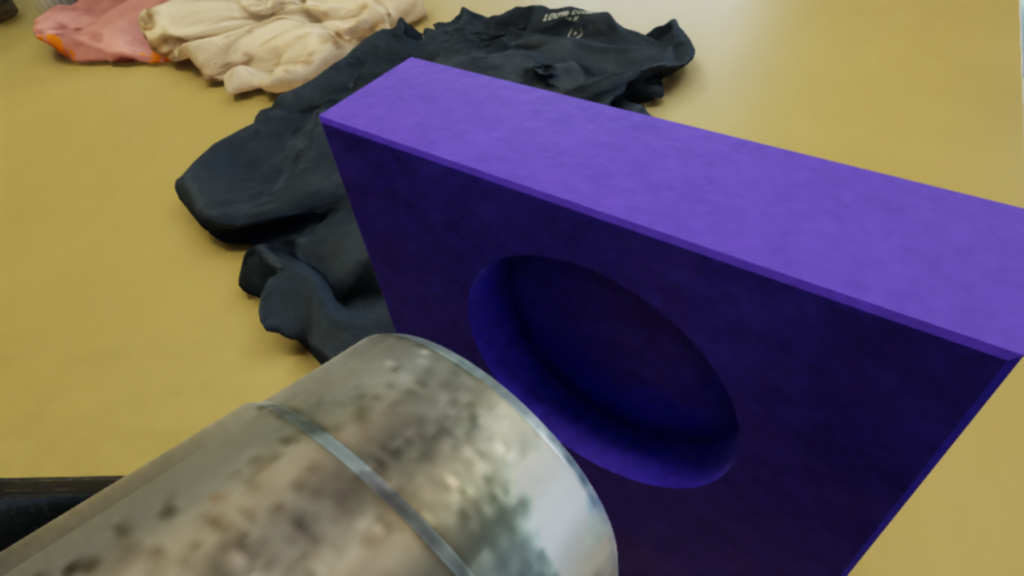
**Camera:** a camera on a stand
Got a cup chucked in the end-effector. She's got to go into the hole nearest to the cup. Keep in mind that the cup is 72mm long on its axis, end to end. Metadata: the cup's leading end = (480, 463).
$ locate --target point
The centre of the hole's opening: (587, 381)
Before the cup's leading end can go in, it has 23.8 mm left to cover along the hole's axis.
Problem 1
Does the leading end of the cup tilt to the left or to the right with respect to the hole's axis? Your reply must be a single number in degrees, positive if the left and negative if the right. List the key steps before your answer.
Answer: Leading end at (480, 463)
10 mm back along its center line: (432, 516)
If it were straight, that would be at (436, 520)
The difference has a component of 5.1 px to the left
At about 7.46 px/mm, that's 5.1 / 7.46 = 0.7 mm
Its tail end leans asin(0.7 / 10) = 4° that way, so its leading end points to the right
So: -4
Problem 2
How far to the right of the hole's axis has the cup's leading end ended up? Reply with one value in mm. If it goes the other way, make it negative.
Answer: -5.6
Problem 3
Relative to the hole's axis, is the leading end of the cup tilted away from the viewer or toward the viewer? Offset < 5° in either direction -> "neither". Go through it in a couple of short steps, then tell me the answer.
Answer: If it were straight, the cup would be seen about 72° from end-on
It's seen about 70° from end-on
Its tail end leans 72 - 70 = 2° toward the viewer, so its leading end points away from the viewer
So: neither
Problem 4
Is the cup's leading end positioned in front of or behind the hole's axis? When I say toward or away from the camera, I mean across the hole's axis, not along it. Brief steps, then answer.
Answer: Leading end at (480, 463), hole at (587, 381)
Gap along the axis ≈ 23.8 mm
Pushed straight in, it lands at (567, 351)
Its miss has a component of 11.7 px toward the viewer
Scale that way ≈ 3.04 px/mm
Offset = 11.7 / 3.04 = 3.8 mm
So: in front
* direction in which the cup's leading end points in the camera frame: [0.62, -0.56, 0.56]
